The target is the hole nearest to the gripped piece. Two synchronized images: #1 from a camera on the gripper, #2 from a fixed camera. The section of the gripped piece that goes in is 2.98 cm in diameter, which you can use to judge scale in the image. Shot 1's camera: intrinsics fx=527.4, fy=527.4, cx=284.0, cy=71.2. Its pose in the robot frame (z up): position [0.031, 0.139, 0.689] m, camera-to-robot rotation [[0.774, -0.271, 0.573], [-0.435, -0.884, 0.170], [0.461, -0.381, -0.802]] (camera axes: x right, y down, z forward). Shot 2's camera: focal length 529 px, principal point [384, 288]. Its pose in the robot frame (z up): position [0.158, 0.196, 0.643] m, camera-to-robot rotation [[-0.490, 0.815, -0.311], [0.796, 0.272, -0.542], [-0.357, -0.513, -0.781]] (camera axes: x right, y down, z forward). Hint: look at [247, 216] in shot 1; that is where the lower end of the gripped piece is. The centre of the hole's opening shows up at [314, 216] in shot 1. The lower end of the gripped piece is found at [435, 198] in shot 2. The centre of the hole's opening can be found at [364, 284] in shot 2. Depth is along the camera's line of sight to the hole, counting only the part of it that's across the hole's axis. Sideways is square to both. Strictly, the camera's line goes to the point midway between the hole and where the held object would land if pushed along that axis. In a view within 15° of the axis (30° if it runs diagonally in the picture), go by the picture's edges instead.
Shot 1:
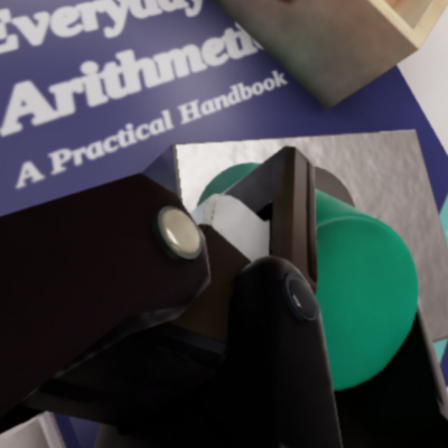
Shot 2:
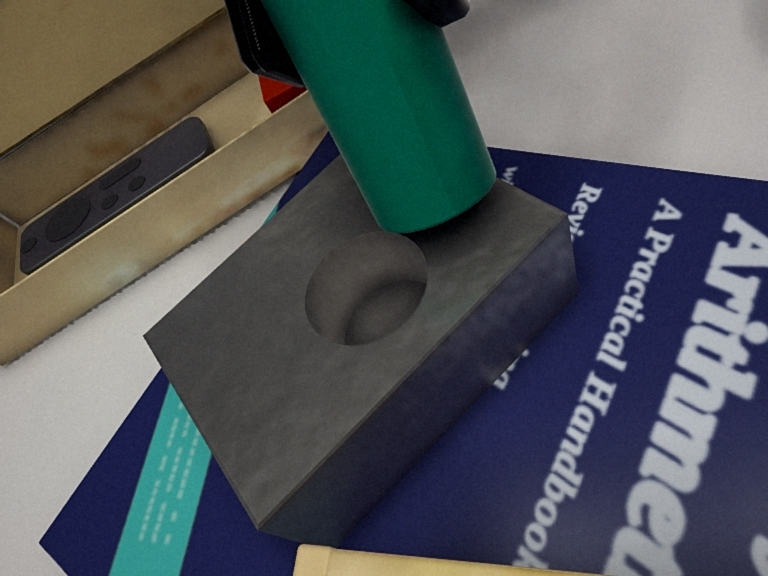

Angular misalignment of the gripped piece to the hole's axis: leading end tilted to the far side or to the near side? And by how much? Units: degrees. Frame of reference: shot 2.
near side, 23.7°
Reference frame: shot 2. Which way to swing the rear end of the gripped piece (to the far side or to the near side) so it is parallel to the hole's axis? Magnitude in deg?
near side, 23.7°
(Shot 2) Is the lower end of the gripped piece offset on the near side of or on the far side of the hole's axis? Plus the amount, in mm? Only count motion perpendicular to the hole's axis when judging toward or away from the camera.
far side, 6.0 mm
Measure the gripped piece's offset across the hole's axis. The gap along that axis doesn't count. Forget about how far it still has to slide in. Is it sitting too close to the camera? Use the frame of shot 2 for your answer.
No
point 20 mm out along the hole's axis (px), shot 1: [350, 205]
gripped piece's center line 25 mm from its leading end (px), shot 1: [276, 242]
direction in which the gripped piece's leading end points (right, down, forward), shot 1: [-0.34, 0.01, 0.94]
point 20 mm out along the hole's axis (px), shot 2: [327, 236]
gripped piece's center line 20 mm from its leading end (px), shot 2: [400, 119]
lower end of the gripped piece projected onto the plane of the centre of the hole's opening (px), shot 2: [444, 216]
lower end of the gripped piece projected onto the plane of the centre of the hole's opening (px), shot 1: [237, 220]
